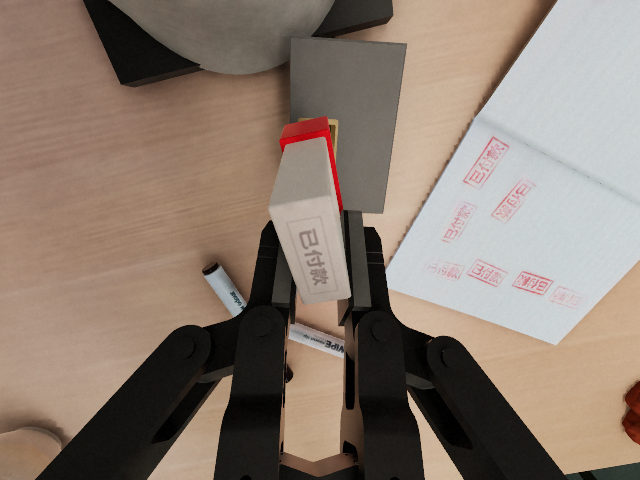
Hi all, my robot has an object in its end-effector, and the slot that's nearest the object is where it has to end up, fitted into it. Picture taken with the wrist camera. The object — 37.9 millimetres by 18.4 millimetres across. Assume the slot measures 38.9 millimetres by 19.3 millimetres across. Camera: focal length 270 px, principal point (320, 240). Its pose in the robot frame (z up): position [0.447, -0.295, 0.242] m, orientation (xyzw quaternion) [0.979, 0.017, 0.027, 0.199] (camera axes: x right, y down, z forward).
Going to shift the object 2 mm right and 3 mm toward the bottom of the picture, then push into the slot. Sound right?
Not yet. Swing the object's rear end 14 degrees toward the top of the picture, pivoting on its leading end. Twist it 14 degrees clockwise, as seen from its rear end. Then make that move, and push it straight in.
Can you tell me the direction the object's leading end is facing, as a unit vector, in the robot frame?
[0.02, 0.24, -0.97]
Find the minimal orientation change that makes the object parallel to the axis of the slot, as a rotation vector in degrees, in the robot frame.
[-14, 1, 0]
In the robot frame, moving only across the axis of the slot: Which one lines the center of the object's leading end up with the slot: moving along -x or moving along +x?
+x
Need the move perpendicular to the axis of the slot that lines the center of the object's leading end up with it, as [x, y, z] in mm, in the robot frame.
[2.2, -2.7, 0.0]
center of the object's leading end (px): (314, 163)
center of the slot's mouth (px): (316, 160)
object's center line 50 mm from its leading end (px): (314, 224)
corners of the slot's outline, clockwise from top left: (300, 123), (335, 124), (331, 194), (299, 193)
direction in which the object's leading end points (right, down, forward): [-0.01, -0.60, 0.80]
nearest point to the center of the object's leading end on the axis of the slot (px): (319, 169)
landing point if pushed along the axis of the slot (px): (313, 155)
